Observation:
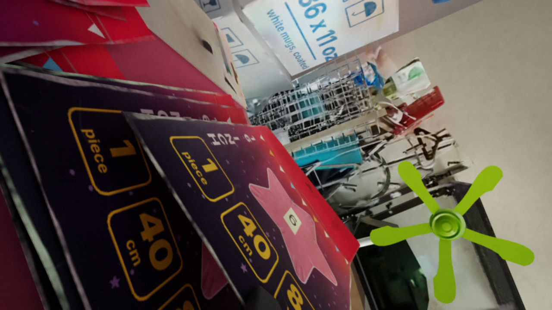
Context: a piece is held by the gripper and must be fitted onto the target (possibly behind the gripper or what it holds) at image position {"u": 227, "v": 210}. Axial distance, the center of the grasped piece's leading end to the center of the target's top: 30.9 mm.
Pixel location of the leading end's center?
(282, 217)
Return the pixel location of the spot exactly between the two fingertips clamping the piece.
(260, 295)
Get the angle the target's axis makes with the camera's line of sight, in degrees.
63°
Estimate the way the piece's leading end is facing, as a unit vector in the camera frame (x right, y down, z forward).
[-0.80, 0.56, 0.23]
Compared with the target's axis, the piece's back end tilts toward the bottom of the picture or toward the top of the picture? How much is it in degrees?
up, 14°
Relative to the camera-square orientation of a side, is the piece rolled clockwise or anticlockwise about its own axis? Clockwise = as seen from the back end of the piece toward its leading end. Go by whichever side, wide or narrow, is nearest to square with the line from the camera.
anticlockwise
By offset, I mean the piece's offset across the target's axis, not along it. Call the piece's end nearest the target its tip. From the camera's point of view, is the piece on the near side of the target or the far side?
The far side.
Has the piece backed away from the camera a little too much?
Yes
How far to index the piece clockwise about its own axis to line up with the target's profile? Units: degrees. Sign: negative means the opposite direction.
-1
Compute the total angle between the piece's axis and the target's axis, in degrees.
14°
